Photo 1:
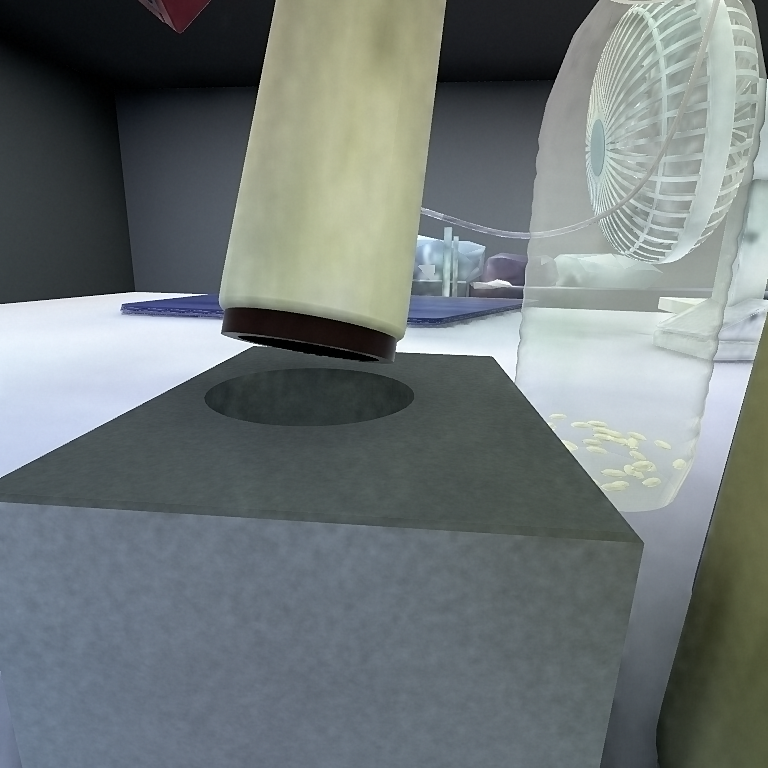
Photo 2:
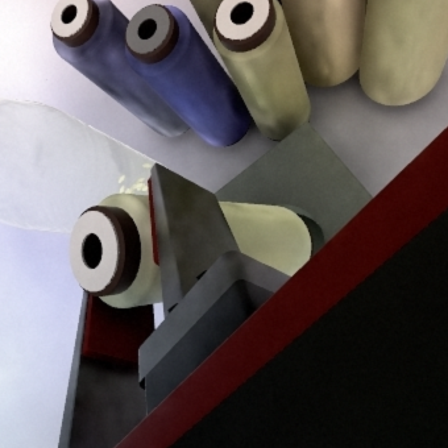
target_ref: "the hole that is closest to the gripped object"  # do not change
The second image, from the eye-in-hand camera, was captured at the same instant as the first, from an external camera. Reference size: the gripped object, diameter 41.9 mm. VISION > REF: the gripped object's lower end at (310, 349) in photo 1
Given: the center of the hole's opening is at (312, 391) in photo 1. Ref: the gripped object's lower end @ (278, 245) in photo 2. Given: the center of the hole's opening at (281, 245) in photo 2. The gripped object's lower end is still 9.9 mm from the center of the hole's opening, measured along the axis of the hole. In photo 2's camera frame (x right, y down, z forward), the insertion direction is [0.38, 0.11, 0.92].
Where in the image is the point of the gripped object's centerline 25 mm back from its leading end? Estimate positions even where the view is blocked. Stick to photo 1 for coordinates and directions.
(327, 242)

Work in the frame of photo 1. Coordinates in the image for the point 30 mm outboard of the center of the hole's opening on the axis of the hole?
(311, 258)

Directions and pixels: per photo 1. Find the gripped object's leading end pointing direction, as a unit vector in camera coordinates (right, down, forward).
[-0.16, 0.99, -0.02]

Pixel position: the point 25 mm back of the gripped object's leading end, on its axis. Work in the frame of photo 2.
(255, 246)

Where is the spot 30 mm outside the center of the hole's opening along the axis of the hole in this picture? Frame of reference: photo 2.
(271, 241)

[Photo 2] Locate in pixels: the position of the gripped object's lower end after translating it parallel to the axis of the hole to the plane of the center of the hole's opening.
(281, 246)

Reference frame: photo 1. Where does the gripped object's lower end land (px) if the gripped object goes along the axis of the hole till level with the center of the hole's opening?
(310, 391)

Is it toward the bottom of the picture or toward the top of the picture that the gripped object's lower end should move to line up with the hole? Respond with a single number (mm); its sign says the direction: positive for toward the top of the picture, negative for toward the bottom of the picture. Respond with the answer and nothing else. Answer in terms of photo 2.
0

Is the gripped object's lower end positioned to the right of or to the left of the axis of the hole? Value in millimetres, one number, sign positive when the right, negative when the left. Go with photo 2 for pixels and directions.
0

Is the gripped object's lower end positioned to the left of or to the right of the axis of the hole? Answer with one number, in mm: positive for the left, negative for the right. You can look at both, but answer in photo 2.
0

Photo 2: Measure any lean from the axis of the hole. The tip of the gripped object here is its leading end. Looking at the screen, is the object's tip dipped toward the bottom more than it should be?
No

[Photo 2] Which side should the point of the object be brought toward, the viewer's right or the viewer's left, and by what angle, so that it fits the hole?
The viewer's left, 17°

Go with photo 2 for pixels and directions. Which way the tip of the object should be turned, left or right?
It should be turned to the left.
